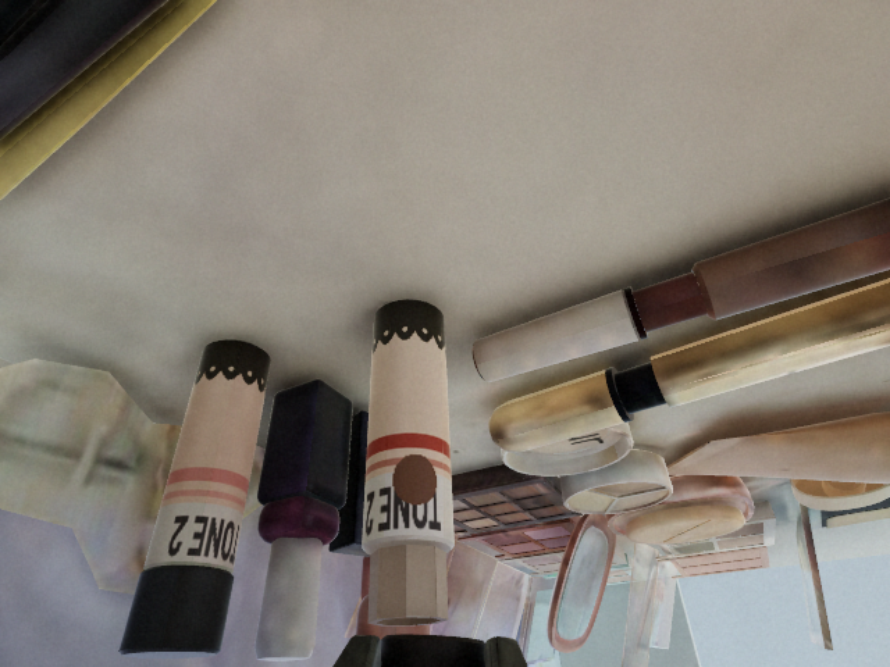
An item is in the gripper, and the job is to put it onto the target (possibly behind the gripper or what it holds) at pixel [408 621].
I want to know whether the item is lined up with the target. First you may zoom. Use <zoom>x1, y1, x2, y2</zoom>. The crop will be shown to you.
<zoom>340, 437, 570, 667</zoom>
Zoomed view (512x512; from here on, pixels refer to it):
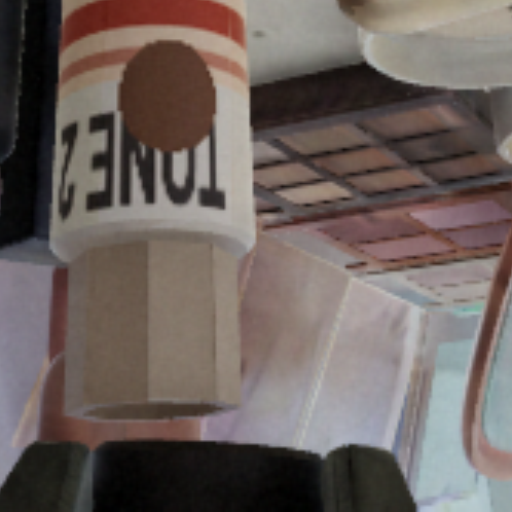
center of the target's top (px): (153, 411)
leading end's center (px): (210, 450)
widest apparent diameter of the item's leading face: 236 px
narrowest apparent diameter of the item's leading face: 19 px
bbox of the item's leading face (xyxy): [92, 438, 328, 460]
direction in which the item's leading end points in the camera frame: [0.04, -0.83, 0.56]
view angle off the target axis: 83.8°
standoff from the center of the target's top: 3 mm
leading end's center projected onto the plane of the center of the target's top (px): (209, 406)
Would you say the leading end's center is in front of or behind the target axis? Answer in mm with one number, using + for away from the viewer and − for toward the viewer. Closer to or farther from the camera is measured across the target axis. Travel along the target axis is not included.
-2
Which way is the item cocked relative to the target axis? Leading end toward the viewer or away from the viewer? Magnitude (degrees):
0.8° toward
